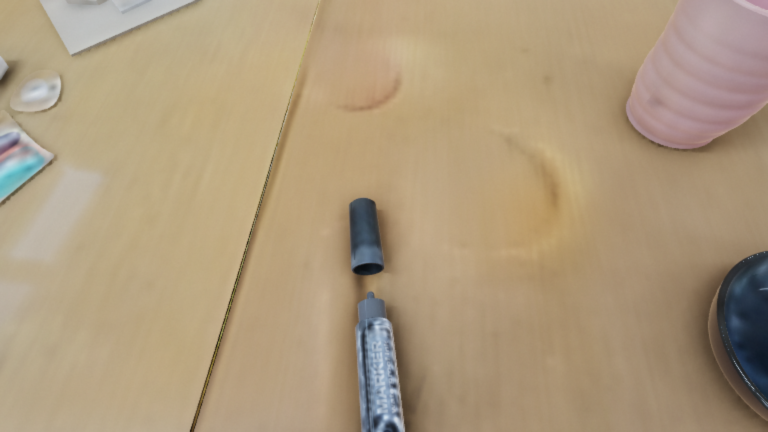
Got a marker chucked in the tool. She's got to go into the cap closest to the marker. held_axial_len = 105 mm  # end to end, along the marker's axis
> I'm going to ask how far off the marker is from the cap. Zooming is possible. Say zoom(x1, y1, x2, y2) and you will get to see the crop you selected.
zoom(280, 220, 450, 390)
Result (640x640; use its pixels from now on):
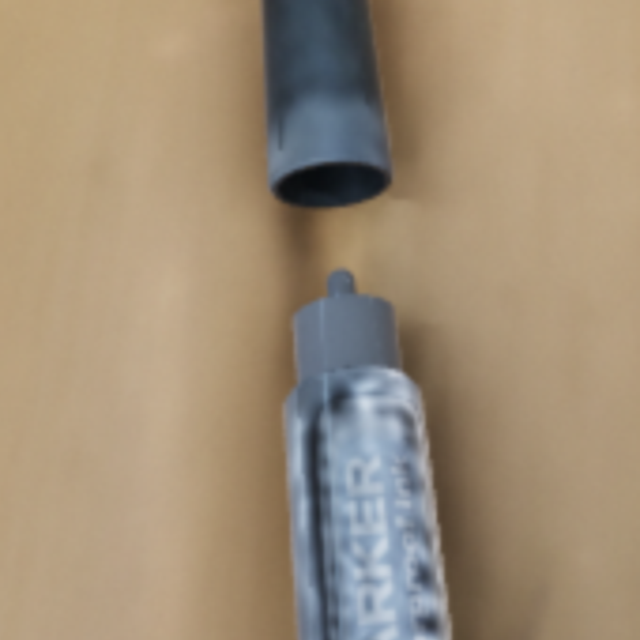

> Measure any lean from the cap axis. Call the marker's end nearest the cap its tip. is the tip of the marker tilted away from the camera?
yes

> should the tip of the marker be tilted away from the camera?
no

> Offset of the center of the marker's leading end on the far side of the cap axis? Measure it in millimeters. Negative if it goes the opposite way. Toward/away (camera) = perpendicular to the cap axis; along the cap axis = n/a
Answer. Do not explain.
-0.6
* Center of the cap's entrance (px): (332, 185)
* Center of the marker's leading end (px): (340, 269)
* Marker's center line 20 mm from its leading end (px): (352, 402)
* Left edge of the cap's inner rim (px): (277, 191)
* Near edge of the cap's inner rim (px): (330, 164)
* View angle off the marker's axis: 64 degrees
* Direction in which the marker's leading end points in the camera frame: [-0.10, -0.80, 0.59]

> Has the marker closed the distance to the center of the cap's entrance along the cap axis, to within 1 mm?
No
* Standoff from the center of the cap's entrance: 13.4 mm
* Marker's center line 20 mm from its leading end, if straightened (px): (352, 408)
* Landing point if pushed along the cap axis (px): (332, 184)
